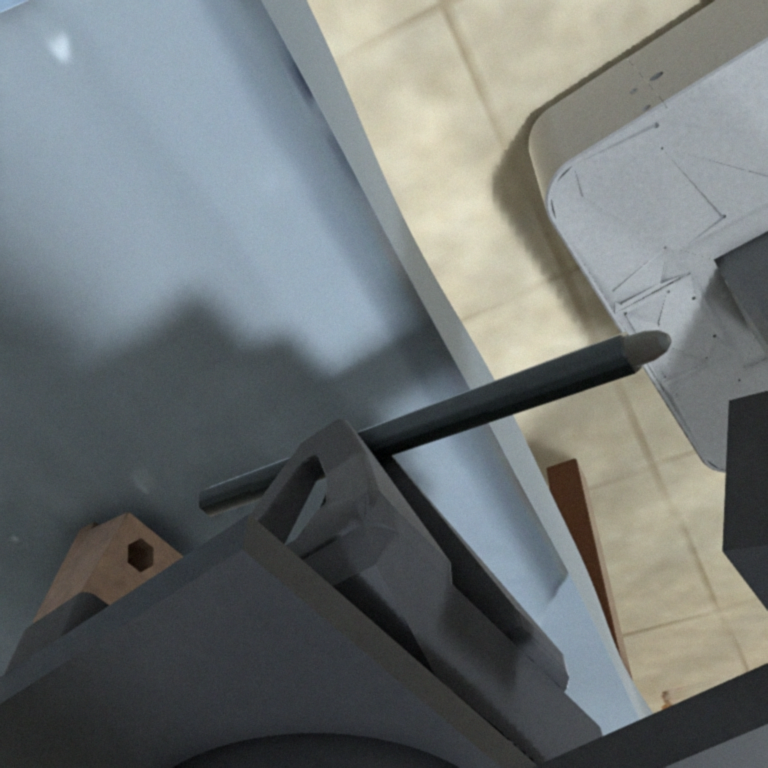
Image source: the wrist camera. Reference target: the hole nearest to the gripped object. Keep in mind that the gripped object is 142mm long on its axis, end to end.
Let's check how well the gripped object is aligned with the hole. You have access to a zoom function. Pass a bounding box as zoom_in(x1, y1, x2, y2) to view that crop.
zoom_in(90, 390, 360, 660)
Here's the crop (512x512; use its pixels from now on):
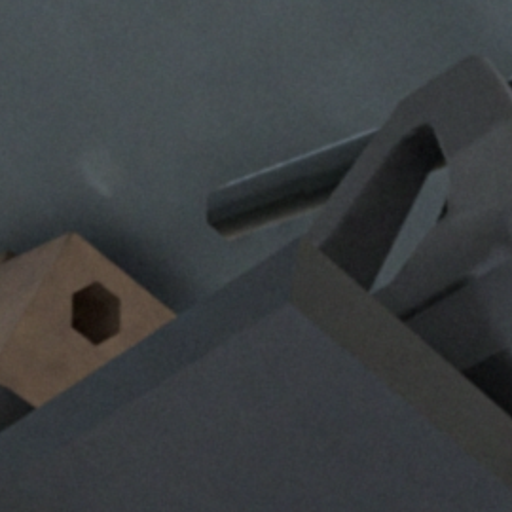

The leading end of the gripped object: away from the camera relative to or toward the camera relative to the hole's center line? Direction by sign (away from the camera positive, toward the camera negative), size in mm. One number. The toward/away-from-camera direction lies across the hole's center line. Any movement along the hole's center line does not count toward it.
-3.4

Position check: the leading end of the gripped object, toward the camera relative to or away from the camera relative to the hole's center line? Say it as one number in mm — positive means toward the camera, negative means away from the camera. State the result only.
3.4

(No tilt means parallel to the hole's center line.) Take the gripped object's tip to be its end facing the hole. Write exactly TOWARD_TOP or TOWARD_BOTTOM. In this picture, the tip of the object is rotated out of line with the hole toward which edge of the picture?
TOWARD_TOP

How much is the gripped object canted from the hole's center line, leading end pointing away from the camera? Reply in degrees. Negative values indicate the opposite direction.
4

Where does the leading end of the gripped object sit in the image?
[225, 212]

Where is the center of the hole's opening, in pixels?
[96, 313]

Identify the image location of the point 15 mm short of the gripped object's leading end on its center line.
[286, 191]

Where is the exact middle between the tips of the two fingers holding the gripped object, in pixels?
[479, 106]

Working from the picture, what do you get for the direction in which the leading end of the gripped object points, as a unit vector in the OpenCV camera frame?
[-0.74, 0.30, 0.61]

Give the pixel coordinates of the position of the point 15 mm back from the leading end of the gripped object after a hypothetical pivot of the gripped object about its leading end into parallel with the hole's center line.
[289, 184]

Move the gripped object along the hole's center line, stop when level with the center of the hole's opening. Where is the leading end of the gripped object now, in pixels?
[66, 282]
